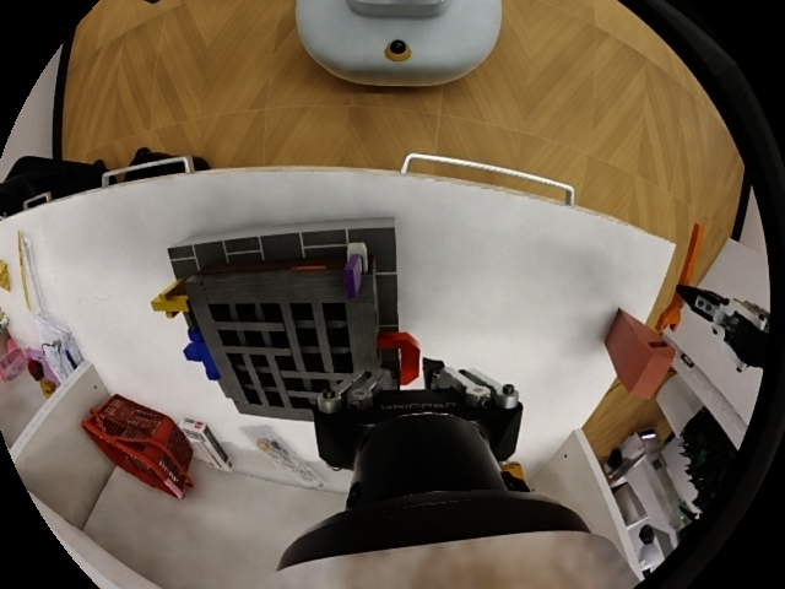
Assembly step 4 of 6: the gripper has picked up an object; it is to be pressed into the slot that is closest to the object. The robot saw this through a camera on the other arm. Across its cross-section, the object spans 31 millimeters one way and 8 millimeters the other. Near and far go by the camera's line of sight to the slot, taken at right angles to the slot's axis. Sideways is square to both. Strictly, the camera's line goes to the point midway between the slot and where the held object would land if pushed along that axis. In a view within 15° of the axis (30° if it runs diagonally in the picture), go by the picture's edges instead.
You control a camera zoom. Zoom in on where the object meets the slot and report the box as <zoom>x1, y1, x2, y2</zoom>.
<zoom>590, 250, 750, 410</zoom>
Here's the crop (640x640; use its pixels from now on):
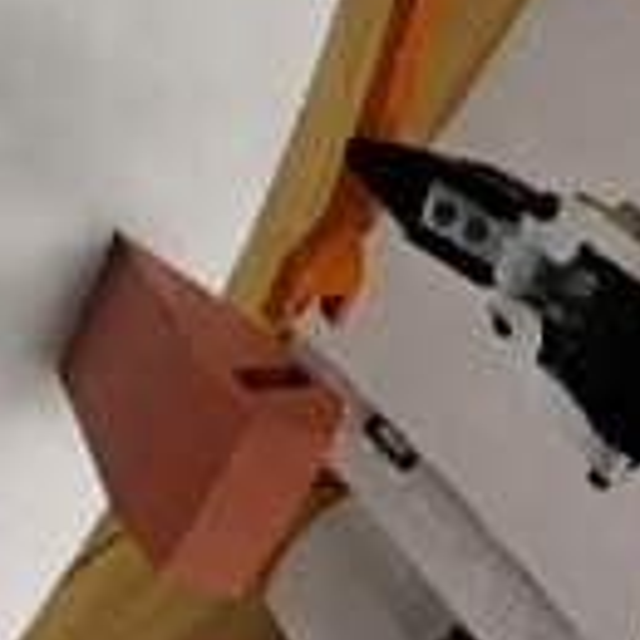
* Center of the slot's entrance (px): (273, 377)
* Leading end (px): (301, 321)
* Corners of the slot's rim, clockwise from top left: (229, 369), (294, 364), (315, 385), (251, 392)
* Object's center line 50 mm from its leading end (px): (371, 145)
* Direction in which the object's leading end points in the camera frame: [0.00, 0.89, 0.46]
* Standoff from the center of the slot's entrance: 17.9 mm
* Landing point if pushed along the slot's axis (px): (274, 378)
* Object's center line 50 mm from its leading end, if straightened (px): (375, 145)
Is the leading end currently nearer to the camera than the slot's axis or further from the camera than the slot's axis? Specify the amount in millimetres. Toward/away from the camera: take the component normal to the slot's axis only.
Hard to tell from this view: probably between 6.0 mm nearer and 9.0 mm further. I'd look again from closer, or from another side.
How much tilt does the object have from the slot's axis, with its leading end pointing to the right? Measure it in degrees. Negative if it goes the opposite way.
1
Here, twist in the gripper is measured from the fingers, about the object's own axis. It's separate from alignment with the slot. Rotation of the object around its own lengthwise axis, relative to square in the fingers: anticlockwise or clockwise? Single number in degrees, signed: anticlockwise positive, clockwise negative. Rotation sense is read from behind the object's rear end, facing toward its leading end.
-3
